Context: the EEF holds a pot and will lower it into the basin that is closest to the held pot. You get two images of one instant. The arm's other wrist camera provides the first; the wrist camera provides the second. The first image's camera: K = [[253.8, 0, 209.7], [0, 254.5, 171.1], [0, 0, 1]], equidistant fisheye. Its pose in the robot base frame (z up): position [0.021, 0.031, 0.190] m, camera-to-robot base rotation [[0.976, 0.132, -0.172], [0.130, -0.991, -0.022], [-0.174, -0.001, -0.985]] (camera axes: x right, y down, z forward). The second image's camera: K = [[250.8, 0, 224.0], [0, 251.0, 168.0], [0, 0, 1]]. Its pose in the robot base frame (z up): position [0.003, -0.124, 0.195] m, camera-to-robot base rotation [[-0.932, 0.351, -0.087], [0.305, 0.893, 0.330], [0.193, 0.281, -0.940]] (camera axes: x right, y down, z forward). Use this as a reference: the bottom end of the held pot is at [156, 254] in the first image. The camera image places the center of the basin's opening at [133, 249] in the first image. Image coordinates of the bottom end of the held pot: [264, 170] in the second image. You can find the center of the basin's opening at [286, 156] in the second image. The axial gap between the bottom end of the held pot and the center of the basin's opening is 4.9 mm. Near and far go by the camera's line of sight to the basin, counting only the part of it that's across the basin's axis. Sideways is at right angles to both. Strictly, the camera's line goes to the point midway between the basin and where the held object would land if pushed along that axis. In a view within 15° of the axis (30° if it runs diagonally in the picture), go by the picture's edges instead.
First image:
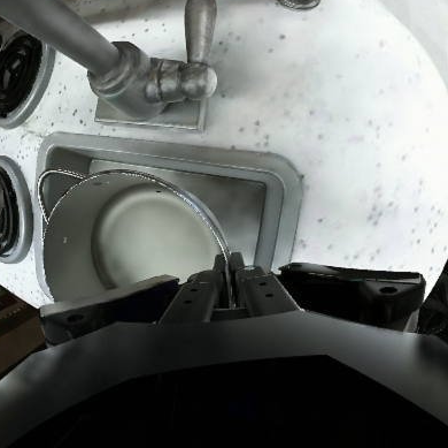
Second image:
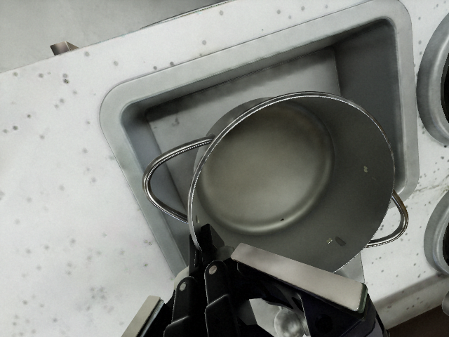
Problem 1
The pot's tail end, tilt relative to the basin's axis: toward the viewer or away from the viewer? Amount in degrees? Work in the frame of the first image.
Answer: 4° toward
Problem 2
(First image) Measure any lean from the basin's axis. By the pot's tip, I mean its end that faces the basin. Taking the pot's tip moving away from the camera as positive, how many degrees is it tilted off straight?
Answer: 4°
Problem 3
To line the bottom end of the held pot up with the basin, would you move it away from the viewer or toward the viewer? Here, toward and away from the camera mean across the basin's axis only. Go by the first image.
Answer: Away
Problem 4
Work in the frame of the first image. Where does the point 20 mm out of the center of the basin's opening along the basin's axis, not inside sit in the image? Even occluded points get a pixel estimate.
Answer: [122, 256]
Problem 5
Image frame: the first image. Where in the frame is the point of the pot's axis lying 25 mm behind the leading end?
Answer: [144, 264]
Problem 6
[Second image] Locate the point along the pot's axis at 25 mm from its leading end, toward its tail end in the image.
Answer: [275, 181]
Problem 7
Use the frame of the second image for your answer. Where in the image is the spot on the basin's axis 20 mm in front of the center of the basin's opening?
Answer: [297, 162]
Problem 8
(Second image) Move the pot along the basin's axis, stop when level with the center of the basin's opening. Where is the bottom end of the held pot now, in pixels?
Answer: [262, 168]
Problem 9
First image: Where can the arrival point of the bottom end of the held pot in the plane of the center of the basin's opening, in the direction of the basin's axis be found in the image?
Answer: [158, 253]
